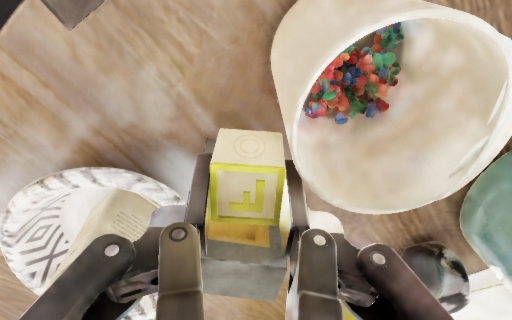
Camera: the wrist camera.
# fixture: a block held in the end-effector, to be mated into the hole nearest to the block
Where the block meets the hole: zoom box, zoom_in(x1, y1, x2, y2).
zoom_in(100, 90, 330, 320)
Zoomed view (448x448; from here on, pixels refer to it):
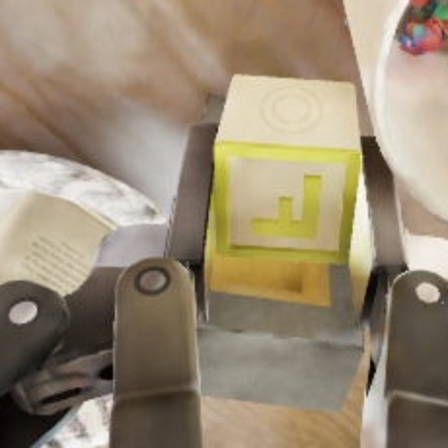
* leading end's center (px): (285, 216)
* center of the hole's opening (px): (261, 243)
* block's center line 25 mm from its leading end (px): (292, 125)
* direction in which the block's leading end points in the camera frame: [-0.07, 0.85, 0.52]
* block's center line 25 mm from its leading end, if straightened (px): (308, 127)
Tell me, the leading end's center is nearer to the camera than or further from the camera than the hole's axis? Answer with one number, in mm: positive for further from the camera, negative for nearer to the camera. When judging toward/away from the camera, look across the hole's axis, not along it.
-10.6
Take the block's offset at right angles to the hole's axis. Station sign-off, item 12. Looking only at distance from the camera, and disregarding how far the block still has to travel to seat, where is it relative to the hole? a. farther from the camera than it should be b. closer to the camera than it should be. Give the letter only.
b
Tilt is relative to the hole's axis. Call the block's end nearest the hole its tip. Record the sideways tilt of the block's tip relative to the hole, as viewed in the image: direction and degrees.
Right, 8°
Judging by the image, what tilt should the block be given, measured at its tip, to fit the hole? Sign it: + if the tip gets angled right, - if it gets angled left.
-8°
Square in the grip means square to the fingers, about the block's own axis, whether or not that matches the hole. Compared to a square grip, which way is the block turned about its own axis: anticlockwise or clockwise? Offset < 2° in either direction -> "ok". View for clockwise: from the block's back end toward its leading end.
clockwise
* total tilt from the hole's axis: 8°
